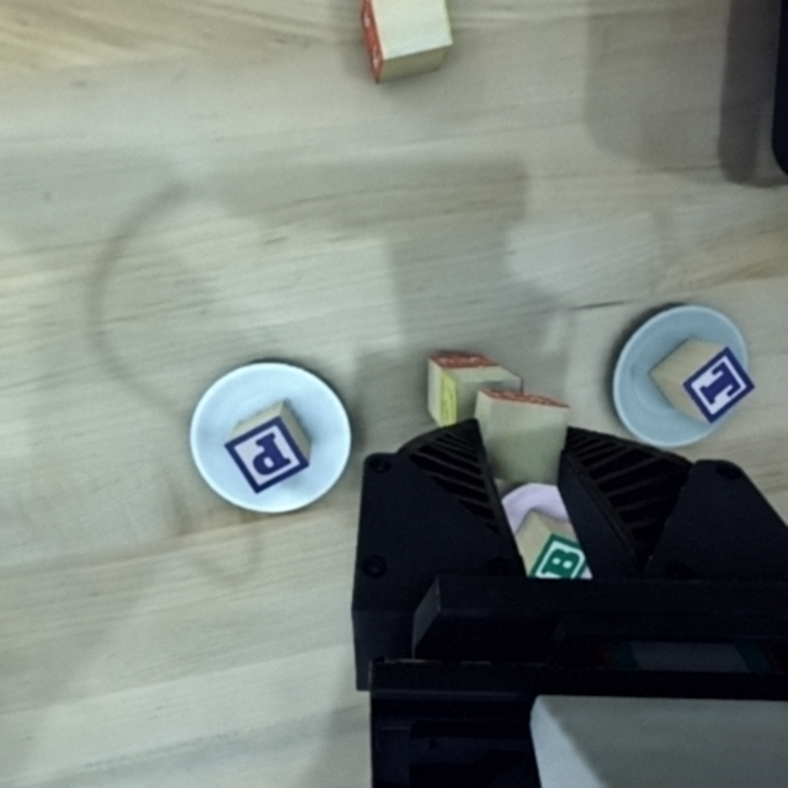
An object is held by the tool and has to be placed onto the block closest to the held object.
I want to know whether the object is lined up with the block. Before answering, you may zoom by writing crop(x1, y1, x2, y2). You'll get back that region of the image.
crop(420, 360, 570, 510)
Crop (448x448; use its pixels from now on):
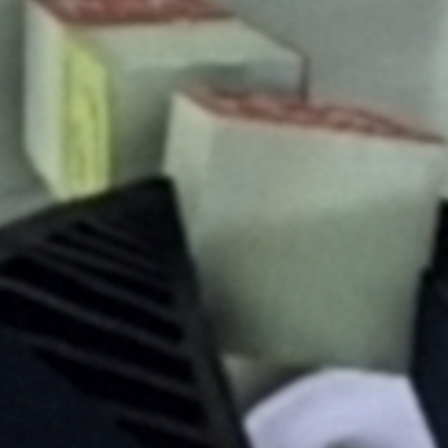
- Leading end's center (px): (261, 203)
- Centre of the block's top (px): (207, 159)
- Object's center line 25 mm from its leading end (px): (305, 239)
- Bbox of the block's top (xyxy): [106, 56, 308, 260]
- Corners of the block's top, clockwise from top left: (106, 70), (308, 56), (303, 244), (108, 260)
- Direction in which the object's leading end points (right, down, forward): [0.01, -0.11, 0.99]
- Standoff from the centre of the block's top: 7.3 mm
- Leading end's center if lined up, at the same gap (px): (223, 173)
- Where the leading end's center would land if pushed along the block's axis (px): (243, 188)
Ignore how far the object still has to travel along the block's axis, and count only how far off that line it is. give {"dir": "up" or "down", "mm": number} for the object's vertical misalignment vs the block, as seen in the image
{"dir": "down", "mm": 4.5}
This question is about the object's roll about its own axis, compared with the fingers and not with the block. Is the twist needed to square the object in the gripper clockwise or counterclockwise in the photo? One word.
counterclockwise
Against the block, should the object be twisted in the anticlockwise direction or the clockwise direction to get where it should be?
anticlockwise
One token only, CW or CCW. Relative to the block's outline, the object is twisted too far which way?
CW
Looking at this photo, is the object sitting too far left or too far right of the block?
It's sitting too far right.
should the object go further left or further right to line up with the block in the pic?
further left
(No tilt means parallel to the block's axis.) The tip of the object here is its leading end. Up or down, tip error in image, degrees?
Down 7°
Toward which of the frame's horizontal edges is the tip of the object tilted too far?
Toward the bottom edge
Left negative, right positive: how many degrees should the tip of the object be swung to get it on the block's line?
-7°
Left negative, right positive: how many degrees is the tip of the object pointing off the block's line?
7°
